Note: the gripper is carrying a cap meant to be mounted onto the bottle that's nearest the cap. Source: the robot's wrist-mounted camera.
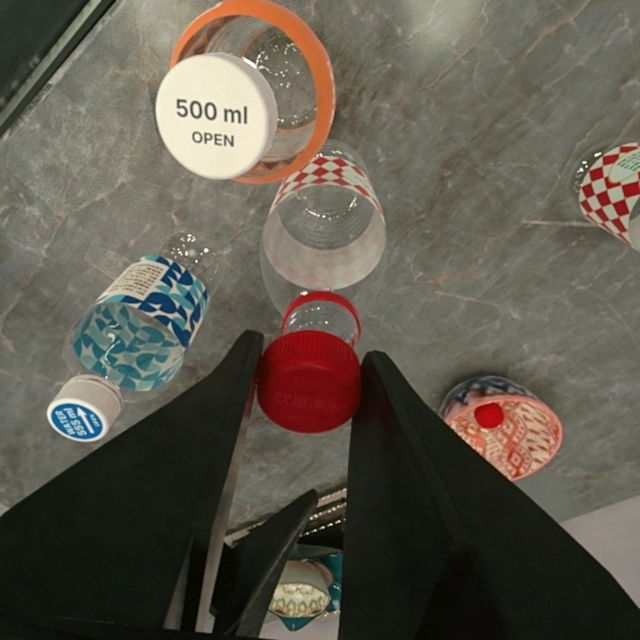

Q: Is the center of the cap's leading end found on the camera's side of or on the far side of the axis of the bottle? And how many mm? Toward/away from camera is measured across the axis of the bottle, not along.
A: 7.6 mm to the camera's side
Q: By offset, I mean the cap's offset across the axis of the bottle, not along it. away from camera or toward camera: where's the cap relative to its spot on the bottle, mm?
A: toward camera, 7.6 mm
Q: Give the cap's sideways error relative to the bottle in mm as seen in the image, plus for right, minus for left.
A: -2.9 mm
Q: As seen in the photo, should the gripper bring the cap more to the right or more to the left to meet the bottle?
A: It should bring it more to the right.
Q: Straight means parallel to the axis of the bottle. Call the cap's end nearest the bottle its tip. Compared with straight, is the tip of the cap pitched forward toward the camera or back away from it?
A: The tip is pitched forward toward the camera.
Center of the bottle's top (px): (320, 352)
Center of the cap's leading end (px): (310, 369)
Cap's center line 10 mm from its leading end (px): (308, 395)
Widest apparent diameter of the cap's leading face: 100 px
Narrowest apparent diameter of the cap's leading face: 75 px
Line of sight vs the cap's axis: 42.1 degrees
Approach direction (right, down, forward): [0.02, -0.53, 0.85]
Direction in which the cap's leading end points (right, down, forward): [0.02, -0.58, 0.82]
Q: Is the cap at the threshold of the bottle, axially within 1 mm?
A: No
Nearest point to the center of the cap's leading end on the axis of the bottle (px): (318, 390)
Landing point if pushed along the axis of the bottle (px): (312, 332)
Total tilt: 3.5 degrees
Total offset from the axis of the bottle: 8.2 mm
